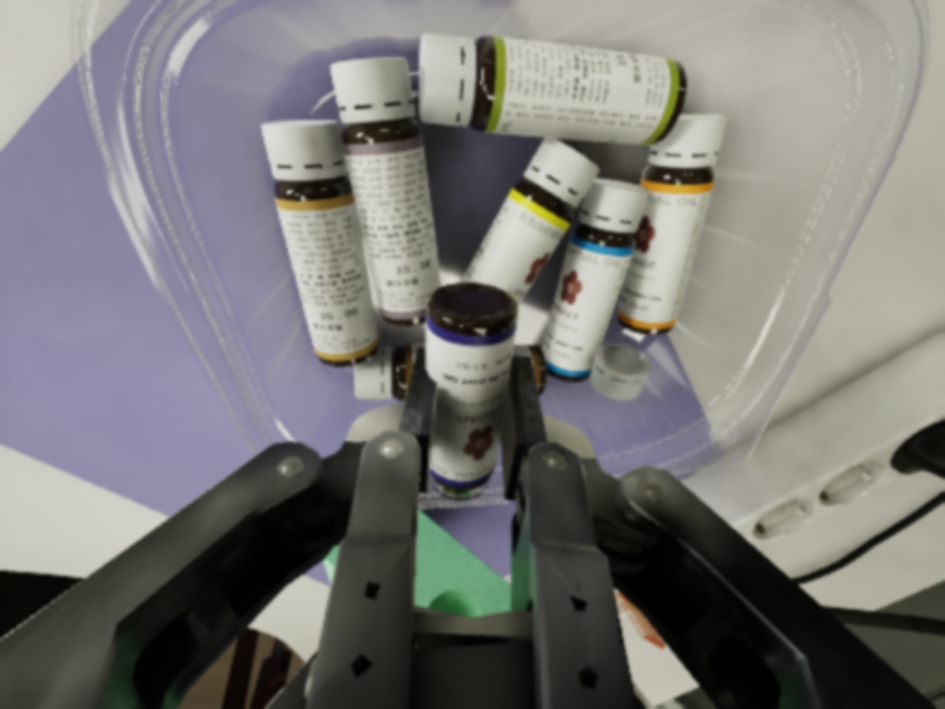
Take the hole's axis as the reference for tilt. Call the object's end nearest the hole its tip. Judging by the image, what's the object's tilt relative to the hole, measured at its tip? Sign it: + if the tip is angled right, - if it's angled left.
-4°
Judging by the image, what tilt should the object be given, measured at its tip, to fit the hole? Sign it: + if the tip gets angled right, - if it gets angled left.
4°
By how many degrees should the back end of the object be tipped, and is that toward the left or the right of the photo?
4°, toward the left.
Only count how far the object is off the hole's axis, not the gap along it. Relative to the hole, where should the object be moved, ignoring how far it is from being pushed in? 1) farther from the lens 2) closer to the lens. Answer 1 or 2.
2
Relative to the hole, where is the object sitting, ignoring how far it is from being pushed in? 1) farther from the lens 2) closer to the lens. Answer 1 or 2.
1
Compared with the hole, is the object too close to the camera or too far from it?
Too far
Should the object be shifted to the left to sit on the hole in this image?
Yes
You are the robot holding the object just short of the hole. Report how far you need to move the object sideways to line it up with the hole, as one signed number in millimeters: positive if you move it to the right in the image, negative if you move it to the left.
-4 mm
